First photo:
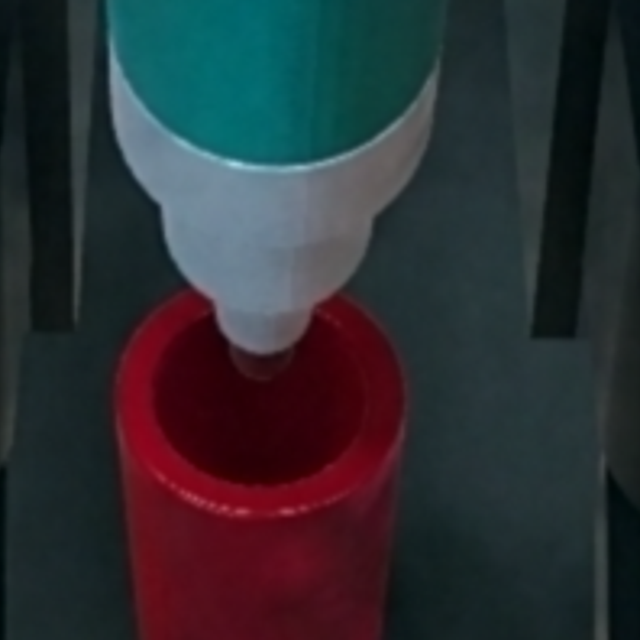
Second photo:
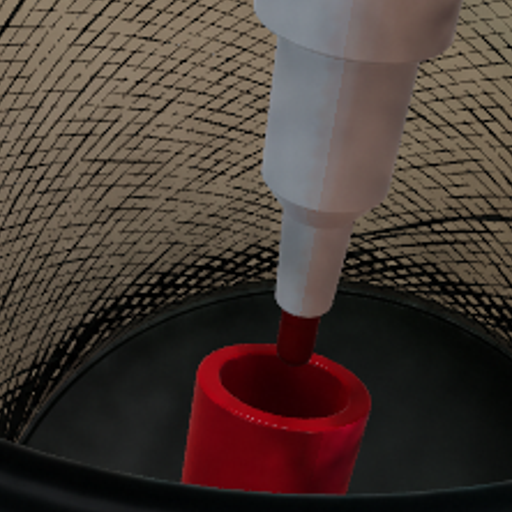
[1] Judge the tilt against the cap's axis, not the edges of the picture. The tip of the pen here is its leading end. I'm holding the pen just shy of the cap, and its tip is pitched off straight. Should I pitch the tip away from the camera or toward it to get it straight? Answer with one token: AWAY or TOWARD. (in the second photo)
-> TOWARD
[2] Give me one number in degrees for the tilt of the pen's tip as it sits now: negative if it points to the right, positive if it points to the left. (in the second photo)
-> -2°
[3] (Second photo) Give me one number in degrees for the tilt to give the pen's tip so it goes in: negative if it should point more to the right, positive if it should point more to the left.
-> +2°
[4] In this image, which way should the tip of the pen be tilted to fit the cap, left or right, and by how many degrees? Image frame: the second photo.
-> Left, 2 degrees
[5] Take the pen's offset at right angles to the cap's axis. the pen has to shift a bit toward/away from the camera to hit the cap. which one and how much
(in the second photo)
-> toward, 1.0 mm
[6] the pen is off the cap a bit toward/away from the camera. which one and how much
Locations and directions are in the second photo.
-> away, 1.0 mm
